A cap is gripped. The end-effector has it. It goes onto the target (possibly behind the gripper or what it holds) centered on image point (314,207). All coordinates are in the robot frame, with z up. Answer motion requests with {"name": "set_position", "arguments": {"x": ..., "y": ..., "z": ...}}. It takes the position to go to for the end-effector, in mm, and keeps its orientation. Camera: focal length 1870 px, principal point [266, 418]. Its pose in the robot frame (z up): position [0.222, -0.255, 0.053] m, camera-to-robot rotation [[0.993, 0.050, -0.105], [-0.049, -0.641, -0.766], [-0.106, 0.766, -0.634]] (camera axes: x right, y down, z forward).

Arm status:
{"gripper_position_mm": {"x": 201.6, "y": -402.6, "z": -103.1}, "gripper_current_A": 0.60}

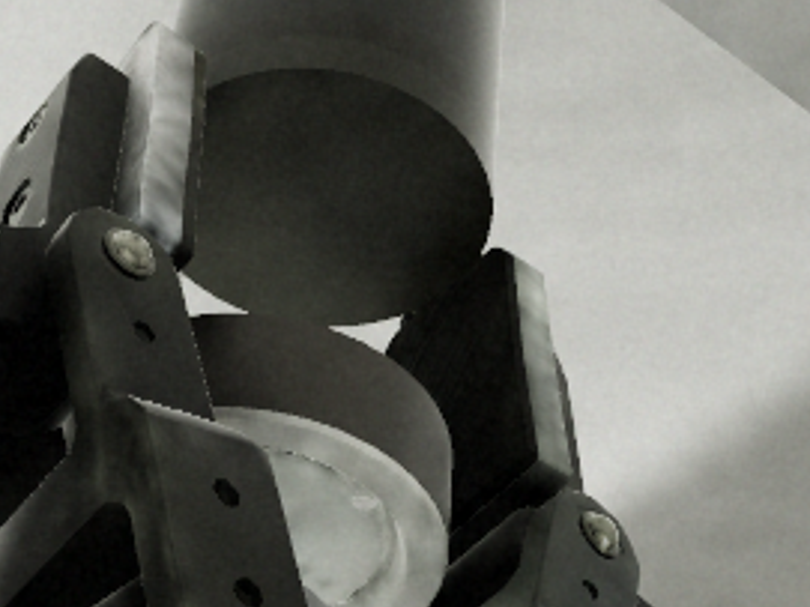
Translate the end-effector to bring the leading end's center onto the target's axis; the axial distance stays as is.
{"name": "set_position", "arguments": {"x": 204.7, "y": -401.4, "z": -103.1}}
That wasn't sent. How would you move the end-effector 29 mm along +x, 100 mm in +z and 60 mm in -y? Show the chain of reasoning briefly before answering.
Now at {"x": 201.6, "y": -402.6, "z": -103.1}
Move by {"x": 29.0, "y": -60.0, "z": 100.0}
x: 201.6 + 29.0 = 230.6
y: -402.6 - 60.0 = -462.6
z: -103.1 + 100.0 = -3.1
=> {"name": "set_position", "arguments": {"x": 230.6, "y": -462.6, "z": -3.1}}
